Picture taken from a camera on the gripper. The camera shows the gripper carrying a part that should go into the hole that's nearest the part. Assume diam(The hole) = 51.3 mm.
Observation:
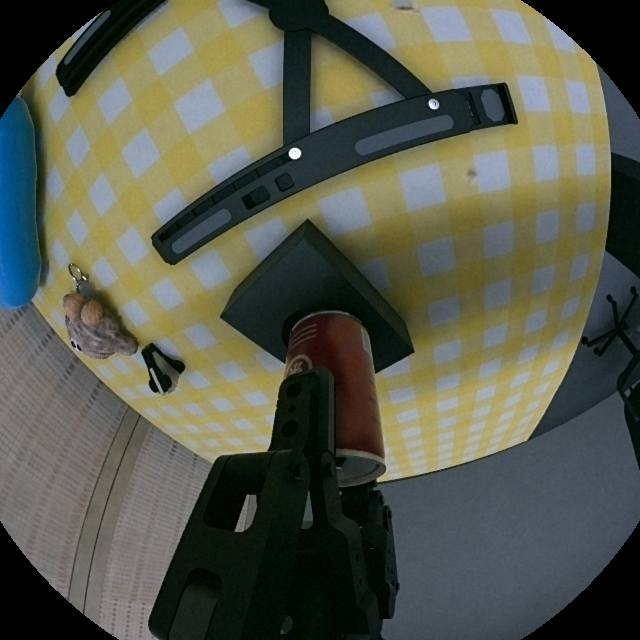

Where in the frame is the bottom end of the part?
(329,340)

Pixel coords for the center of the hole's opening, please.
(317,336)

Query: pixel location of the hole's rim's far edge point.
(317,361)

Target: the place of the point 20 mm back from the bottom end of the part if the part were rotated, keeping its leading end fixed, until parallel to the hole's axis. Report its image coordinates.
(329,364)

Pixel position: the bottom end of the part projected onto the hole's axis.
(317,349)

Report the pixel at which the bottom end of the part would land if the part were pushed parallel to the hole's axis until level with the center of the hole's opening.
(329,327)

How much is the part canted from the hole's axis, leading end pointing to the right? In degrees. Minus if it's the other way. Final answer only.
0

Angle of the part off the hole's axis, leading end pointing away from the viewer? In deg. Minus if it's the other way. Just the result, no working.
0

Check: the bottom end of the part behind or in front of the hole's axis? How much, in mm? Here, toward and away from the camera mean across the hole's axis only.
In front, 8.4 mm

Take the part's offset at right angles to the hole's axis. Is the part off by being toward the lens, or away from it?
Toward the lens, 8.4 mm.

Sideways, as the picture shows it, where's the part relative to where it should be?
Too far right

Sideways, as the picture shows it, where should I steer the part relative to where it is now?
Further left
